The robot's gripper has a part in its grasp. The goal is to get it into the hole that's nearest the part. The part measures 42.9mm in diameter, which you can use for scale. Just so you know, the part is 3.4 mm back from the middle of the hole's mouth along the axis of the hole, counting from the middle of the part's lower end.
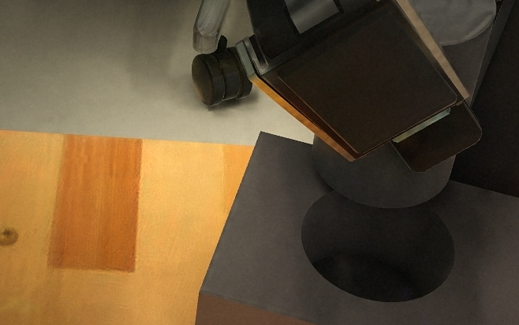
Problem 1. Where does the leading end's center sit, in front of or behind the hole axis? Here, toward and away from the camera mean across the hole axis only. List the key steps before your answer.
Leading end at (381, 157), hole at (378, 240)
Gap along the axis ≈ 3.4 mm
Pushed straight in, it lands at (379, 165)
Its miss has a component of 72.7 px away from the viewer
Scale that way ≈ 2.35 px/mm
Offset = 72.7 / 2.35 = 30.9 mm
Final answer: behind
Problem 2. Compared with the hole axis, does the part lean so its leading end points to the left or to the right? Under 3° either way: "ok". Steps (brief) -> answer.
Leading end at (381, 157)
50 mm back along its center line: (409, 28)
If it were straight, that would be at (416, 28)
The difference has a component of 6.3 px to the left
At about 3.66 px/mm, that's 6.3 / 3.66 = 1.7 mm
Its back end leans asin(1.7 / 50) = 2° that way, so its leading end points to the right
Final answer: ok
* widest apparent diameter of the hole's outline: 157 px
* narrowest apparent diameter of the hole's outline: 113 px
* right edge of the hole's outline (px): (454, 262)
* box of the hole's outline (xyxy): [301, 185, 454, 302]
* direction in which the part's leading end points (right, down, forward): [-0.07, 0.69, 0.72]
